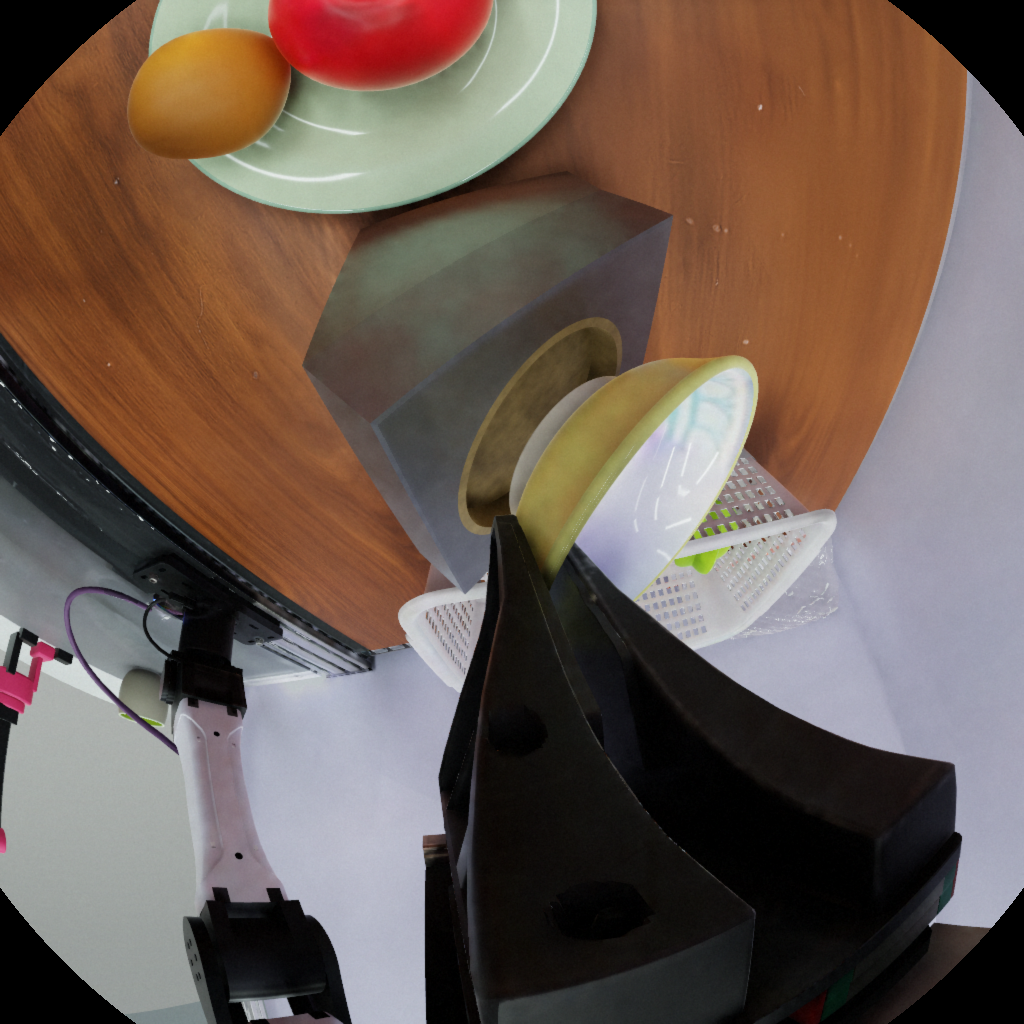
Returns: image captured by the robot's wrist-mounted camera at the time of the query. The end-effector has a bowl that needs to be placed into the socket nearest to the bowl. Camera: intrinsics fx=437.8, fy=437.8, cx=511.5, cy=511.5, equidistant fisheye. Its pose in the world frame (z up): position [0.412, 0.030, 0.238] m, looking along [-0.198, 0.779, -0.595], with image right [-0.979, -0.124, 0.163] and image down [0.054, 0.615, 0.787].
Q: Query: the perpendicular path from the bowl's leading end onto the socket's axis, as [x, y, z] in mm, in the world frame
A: [1.1, -3.8, 0.8]
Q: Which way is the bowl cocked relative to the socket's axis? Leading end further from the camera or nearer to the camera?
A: Further
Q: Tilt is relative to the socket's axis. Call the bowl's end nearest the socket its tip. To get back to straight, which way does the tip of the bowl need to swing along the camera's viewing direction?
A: Toward the camera
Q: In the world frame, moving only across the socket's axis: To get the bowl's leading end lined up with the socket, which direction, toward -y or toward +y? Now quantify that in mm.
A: 3.8 mm -y
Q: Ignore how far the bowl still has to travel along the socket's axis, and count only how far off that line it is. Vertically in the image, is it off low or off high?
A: Low
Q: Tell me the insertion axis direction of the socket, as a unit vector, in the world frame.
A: [0.62, 0.00, -0.78]
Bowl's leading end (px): (577, 457)
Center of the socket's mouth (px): (550, 433)
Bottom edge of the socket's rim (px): (487, 527)
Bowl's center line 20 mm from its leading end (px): (617, 486)
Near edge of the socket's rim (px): (502, 400)
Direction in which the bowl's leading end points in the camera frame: [-0.64, -0.57, 0.51]
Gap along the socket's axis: 13.1 mm
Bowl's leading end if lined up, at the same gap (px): (577, 451)
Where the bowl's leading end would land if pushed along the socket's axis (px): (550, 438)
